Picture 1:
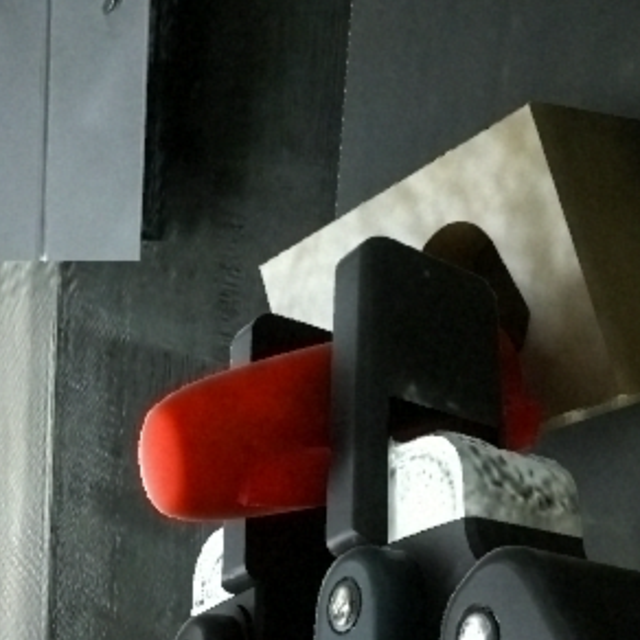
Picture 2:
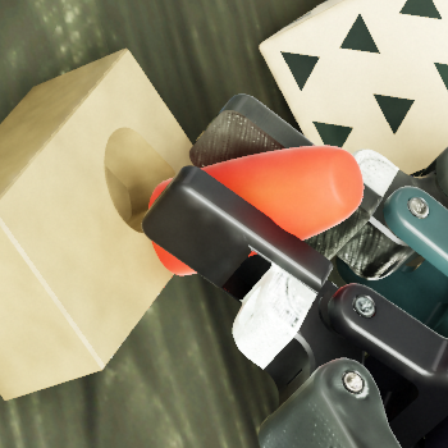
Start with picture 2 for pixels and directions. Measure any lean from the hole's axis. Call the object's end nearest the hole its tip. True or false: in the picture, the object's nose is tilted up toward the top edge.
True
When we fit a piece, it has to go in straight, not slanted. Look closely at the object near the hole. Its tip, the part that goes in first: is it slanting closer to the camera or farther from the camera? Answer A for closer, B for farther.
B
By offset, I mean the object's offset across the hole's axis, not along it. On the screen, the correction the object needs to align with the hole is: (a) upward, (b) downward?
(a) upward
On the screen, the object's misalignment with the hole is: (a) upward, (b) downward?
(b) downward
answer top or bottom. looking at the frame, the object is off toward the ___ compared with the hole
bottom
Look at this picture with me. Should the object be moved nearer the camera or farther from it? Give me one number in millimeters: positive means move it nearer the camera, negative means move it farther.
+6 mm
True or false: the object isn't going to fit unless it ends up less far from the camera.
True
